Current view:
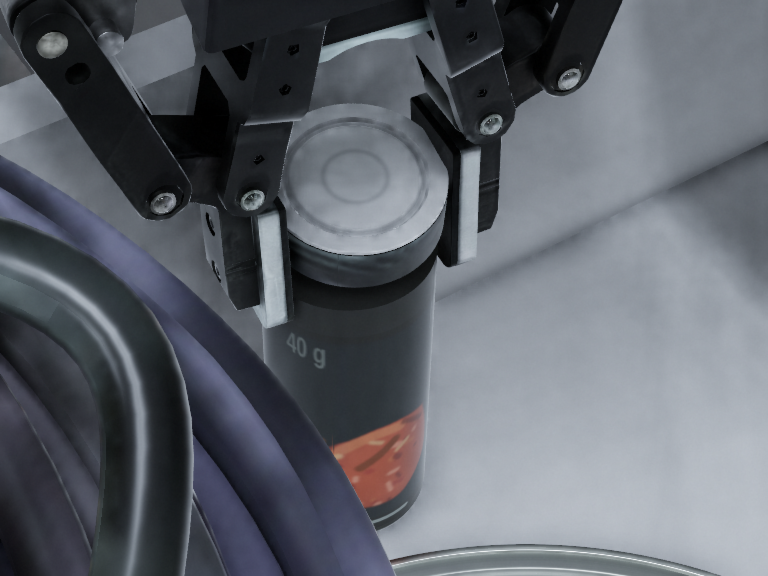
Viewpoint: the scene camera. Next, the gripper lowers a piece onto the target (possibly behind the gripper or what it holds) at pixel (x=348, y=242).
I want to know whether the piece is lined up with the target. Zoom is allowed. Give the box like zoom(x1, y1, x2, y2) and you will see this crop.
zoom(200, 50, 580, 430)
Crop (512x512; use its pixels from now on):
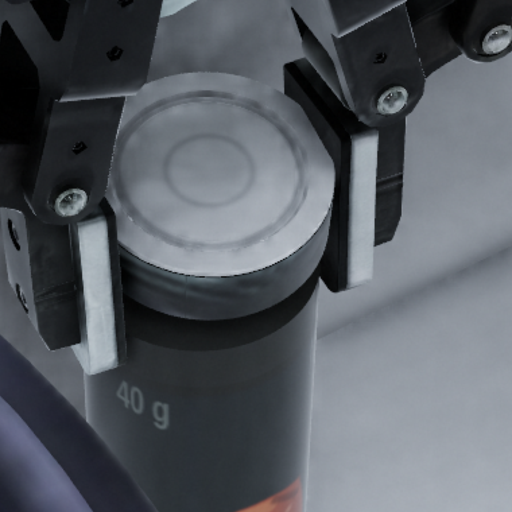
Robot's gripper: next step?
Swing the piece's upper end 2 deg left and 8 deg to the far side, pivoting on its leading end. Shift the piece 1.1 mm left and 1.3 mm to the near side. Then slide it straight on.
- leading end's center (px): (206,217)
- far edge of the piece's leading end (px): (206,120)
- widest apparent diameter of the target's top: 241 px
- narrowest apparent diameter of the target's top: 176 px
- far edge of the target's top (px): (199,172)
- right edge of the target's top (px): (321,259)
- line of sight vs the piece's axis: 36 deg
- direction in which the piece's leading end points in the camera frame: [-0.05, 0.55, 0.83]
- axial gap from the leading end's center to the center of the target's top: 8.6 mm
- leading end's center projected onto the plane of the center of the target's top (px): (205,253)
